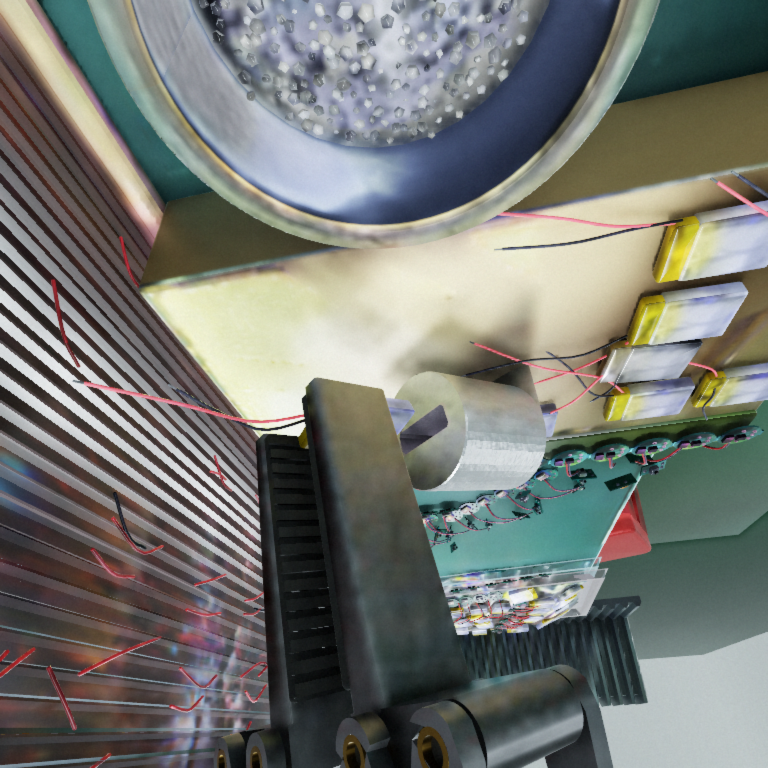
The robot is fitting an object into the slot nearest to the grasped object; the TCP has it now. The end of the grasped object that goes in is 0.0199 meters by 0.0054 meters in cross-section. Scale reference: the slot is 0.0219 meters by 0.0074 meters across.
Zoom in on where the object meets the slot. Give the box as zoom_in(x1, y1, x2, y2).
zoom_in(120, 190, 530, 600)
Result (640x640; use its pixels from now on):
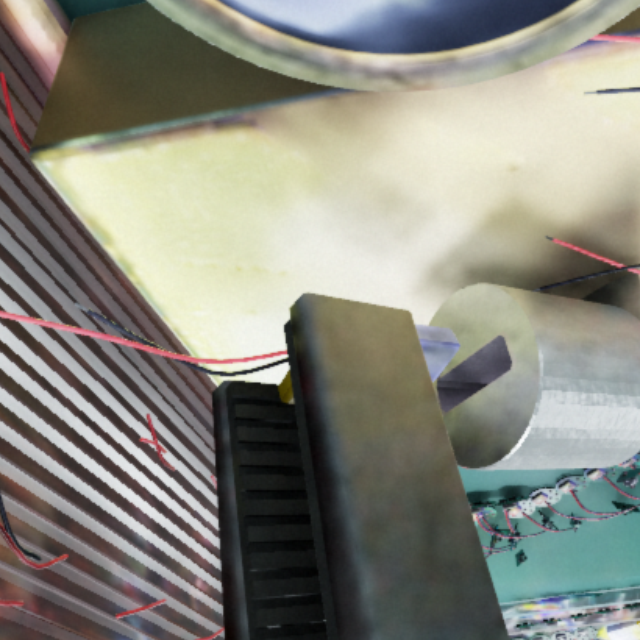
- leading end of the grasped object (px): (431, 371)
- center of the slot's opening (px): (472, 375)
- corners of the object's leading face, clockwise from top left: (452, 326), (464, 346), (411, 415), (401, 394)
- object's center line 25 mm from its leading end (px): (321, 361)
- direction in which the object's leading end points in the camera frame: [0.79, 0.12, 0.61]
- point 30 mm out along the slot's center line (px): (344, 364)
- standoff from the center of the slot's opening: 8 mm
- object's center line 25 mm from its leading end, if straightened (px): (320, 362)
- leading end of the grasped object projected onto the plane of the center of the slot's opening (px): (463, 374)
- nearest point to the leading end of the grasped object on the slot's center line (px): (440, 372)
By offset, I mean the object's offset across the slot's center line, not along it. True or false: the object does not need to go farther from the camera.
True
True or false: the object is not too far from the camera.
False
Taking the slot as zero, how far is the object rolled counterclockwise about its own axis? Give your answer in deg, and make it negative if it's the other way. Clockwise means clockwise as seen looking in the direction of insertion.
16
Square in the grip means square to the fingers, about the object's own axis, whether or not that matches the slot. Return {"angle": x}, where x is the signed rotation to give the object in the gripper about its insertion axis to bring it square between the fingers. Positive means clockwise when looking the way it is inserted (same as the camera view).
{"angle": 15}
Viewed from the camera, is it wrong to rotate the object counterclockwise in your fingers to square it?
Yes
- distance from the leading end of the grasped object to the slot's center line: 3 mm
